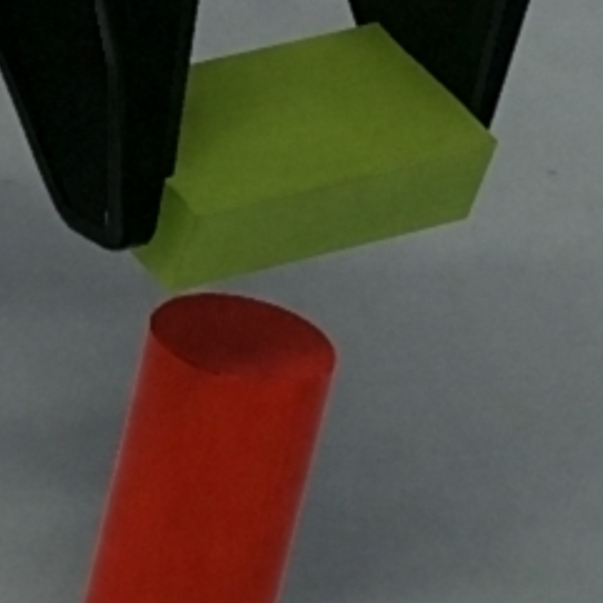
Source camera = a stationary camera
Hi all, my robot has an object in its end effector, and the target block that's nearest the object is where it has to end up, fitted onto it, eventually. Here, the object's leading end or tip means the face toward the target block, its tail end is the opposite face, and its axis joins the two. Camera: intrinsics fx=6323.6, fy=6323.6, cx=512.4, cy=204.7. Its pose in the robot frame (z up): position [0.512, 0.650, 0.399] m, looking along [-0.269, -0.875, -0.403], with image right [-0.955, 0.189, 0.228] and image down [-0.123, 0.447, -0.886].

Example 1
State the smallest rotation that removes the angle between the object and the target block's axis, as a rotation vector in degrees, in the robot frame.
[12, 3, 0]

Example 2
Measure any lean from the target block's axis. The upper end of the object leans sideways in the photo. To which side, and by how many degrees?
Right, 6°

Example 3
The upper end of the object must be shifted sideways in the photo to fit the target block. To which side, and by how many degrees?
Left, 6°

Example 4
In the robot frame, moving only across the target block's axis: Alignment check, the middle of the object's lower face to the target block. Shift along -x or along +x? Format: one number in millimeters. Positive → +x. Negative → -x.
-2

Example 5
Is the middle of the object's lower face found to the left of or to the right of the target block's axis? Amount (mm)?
Left, 2 mm

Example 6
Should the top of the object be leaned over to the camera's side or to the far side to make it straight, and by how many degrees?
To the far side, 11 degrees.

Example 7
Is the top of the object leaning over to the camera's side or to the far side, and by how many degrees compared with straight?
To the camera's side, 11 degrees.

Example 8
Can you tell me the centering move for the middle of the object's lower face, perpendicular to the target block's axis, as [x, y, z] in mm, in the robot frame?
[-1.6, 1.9, 0.0]

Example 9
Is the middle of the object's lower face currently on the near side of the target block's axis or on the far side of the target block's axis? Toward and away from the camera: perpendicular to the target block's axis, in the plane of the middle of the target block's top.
Far side

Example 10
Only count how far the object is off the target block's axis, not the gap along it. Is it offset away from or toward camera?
Away

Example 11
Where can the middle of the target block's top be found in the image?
[244, 336]

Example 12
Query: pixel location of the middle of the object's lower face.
[261, 194]

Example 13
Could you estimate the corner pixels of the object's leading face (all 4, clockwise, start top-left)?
[49, 168], [349, 99], [468, 220], [169, 295]

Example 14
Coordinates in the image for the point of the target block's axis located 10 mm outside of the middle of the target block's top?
[260, 267]

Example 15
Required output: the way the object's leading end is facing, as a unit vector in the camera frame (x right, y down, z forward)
[-0.32, 0.77, 0.56]

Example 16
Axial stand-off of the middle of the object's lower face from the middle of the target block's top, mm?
19 mm

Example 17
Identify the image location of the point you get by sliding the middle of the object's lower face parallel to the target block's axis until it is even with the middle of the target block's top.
[229, 328]

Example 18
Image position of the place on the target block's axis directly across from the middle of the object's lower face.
[276, 202]

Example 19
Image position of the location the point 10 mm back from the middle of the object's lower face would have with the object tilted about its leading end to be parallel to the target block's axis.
[278, 124]
